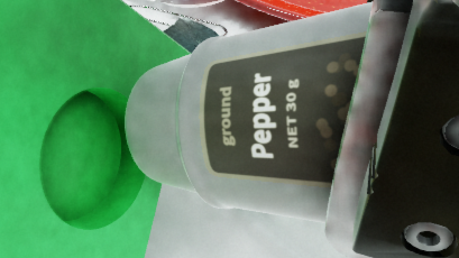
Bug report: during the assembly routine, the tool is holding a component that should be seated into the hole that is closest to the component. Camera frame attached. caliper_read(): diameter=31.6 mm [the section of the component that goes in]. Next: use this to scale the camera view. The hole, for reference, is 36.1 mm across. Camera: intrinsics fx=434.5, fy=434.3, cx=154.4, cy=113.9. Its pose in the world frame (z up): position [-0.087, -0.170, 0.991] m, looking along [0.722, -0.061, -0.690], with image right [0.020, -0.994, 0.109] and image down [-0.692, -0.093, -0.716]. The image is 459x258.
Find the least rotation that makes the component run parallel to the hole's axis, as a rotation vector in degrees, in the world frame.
[-2, -3, -7]
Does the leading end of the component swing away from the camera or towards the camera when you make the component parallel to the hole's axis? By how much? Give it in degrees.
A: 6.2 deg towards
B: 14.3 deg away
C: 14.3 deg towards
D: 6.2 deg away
D
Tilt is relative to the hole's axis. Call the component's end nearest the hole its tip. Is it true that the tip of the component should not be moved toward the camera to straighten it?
Yes
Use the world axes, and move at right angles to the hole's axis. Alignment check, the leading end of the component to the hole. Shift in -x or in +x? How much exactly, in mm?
-x, 11 mm
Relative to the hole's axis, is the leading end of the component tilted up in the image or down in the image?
down
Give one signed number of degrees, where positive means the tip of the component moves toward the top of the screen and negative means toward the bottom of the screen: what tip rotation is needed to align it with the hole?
4.7
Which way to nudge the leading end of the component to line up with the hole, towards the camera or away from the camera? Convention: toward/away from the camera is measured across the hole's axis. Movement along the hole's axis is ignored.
towards
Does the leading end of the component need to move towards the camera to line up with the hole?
yes
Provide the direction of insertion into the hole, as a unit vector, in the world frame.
[0.48, 0.70, -0.52]
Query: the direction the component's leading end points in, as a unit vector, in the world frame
[0.37, 0.77, -0.51]
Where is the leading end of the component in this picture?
(151, 124)
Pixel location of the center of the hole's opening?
(100, 158)
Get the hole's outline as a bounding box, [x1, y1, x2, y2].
[39, 87, 148, 229]
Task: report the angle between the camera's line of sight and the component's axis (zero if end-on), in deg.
54.6 deg
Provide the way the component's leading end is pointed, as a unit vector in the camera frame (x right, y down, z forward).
[-0.82, 0.04, 0.57]
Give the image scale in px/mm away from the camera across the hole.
2.9
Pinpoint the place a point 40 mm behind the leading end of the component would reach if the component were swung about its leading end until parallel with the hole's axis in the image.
(304, 133)
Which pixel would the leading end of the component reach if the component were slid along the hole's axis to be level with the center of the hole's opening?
(125, 123)
